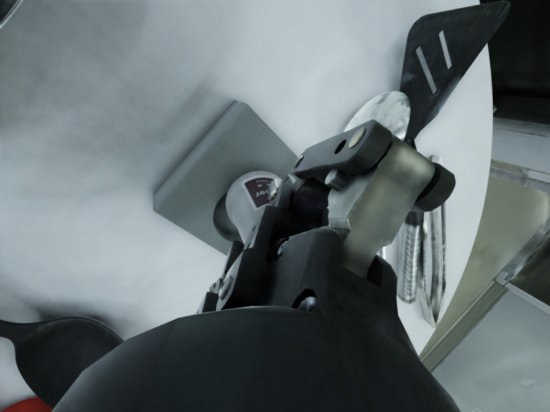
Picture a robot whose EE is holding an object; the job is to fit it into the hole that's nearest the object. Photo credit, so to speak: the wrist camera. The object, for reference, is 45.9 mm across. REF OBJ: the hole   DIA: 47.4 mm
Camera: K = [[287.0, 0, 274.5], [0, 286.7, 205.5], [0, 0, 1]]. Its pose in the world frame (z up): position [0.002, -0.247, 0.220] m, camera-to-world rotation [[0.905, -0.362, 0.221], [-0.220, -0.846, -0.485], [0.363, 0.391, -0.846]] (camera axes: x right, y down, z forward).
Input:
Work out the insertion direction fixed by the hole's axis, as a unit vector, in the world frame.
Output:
[0.00, 0.00, -1.00]

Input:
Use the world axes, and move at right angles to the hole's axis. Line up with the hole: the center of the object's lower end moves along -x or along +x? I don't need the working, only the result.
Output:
-x

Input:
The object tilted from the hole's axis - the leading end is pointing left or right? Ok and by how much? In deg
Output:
Right, 6 deg

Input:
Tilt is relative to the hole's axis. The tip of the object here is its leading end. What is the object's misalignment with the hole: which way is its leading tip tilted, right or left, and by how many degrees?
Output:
Right, 6 degrees
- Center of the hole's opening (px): [244, 215]
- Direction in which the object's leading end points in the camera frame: [-0.26, -0.44, 0.86]
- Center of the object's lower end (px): [257, 200]

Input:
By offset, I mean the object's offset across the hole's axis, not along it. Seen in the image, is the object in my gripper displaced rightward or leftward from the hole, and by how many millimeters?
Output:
Rightward, 7.6 mm

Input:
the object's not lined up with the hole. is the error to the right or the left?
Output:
to the right
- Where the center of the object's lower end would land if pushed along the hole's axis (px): [253, 196]
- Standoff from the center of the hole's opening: 9.6 mm

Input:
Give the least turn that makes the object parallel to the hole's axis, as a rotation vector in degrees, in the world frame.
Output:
[-1, 6, 0]

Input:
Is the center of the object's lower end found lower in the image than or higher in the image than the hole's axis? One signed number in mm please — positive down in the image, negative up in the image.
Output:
-14.6

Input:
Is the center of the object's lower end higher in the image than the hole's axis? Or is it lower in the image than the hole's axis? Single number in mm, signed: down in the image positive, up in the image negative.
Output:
-14.6
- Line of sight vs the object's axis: 29 deg

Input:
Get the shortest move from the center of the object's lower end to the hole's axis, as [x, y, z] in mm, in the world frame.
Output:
[-10.8, -12.4, 0.0]
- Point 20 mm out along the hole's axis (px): [252, 227]
